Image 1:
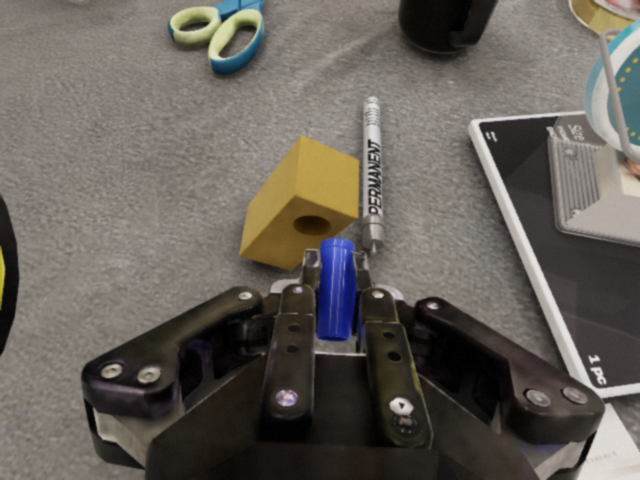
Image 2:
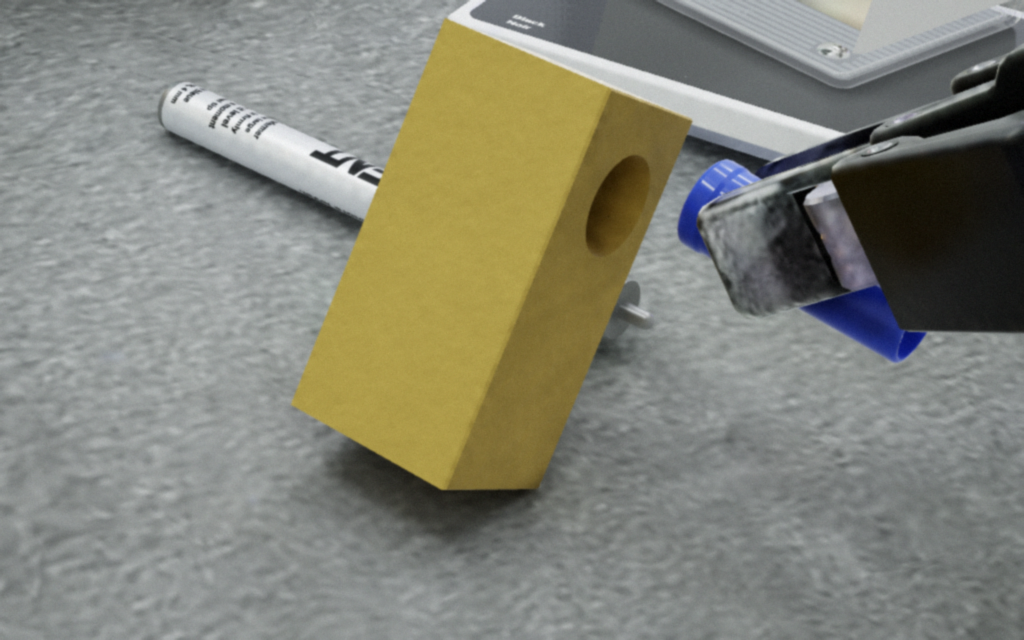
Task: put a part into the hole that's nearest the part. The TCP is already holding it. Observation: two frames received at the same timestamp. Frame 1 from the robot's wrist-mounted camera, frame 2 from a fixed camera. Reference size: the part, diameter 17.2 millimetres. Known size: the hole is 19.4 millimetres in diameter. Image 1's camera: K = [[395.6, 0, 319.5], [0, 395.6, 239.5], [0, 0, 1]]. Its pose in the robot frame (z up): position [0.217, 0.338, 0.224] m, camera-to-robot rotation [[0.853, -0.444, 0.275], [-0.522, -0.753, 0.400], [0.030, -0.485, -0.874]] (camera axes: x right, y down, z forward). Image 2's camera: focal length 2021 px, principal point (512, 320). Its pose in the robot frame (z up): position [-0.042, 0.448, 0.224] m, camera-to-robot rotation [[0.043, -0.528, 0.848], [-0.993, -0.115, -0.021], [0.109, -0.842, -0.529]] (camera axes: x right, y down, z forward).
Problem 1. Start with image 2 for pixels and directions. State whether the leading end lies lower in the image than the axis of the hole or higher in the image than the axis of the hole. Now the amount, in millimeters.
Higher, 7.1 mm

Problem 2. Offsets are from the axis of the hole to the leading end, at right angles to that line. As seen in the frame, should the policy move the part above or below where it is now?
Below

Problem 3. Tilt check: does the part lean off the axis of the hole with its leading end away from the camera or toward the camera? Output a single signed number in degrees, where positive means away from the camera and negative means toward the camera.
-4

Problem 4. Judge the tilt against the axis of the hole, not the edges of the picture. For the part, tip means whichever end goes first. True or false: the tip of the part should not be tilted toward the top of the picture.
True

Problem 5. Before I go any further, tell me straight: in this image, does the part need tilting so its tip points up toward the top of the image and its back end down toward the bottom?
No

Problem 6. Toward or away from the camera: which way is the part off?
Away from the camera

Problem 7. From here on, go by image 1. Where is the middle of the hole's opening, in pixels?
(312, 226)

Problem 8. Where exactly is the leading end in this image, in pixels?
(337, 244)

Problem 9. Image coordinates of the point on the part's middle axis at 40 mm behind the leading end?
(333, 326)

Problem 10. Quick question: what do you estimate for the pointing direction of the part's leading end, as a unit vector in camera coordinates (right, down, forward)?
[0.06, -0.92, 0.38]

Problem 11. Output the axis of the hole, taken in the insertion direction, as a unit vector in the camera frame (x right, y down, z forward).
[0.06, -0.87, 0.49]

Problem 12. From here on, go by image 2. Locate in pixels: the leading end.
(703, 200)

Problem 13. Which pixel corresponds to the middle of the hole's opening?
(618, 206)

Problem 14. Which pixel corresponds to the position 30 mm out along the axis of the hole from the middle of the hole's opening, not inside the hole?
(762, 271)

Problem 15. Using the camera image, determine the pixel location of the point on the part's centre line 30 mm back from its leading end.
(844, 281)

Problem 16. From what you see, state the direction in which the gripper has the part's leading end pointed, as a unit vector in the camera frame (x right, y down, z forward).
[-0.77, -0.49, 0.40]

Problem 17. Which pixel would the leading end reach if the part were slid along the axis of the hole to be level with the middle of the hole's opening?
(659, 180)

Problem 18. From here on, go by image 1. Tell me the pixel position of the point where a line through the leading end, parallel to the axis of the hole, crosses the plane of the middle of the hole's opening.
(338, 227)
